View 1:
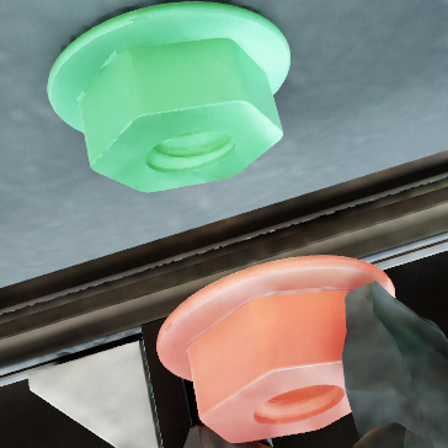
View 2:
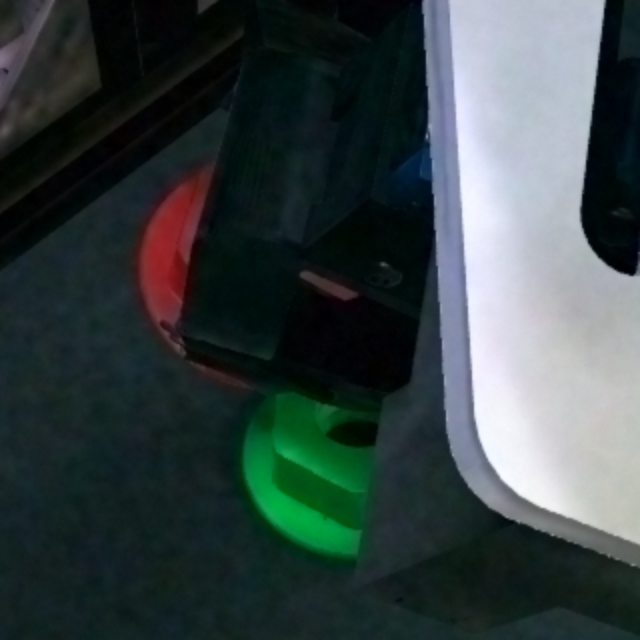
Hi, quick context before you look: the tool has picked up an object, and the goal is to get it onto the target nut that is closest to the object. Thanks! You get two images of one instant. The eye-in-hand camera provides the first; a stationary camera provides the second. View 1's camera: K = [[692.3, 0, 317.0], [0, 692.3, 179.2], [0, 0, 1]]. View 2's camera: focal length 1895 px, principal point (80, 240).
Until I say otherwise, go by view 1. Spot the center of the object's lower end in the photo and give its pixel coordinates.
(277, 319)

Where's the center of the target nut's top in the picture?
(191, 153)

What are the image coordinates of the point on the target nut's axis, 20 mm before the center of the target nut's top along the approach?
(223, 291)

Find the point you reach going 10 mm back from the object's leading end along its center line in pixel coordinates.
(294, 385)

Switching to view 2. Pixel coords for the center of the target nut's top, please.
(358, 409)

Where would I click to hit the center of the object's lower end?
(266, 275)

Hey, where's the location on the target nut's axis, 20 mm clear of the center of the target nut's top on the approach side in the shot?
(356, 322)

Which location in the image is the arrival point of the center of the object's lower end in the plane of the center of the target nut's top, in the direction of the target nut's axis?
(273, 377)

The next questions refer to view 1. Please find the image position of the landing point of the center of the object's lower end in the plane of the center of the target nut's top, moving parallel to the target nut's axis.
(240, 175)

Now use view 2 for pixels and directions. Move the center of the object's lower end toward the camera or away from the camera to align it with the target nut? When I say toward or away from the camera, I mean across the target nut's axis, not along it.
toward

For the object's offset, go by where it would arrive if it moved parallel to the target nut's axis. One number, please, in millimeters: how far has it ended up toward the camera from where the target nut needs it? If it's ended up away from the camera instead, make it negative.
-6.2 mm

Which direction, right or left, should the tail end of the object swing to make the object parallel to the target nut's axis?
left

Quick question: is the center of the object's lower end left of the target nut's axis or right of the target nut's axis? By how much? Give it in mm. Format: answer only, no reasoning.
11.7 mm left

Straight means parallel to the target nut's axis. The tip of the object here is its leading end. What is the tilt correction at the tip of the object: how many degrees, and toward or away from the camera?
12° toward the camera

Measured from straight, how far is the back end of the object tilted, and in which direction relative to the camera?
12°, toward the camera

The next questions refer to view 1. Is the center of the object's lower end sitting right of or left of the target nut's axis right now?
right

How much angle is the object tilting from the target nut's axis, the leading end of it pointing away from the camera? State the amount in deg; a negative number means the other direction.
+15

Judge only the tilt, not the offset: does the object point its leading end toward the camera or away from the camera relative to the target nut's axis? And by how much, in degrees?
15° away

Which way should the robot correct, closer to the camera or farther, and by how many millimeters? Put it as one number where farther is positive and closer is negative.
-11.7 mm

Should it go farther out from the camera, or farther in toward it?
Farther in toward the camera, 11.7 mm.
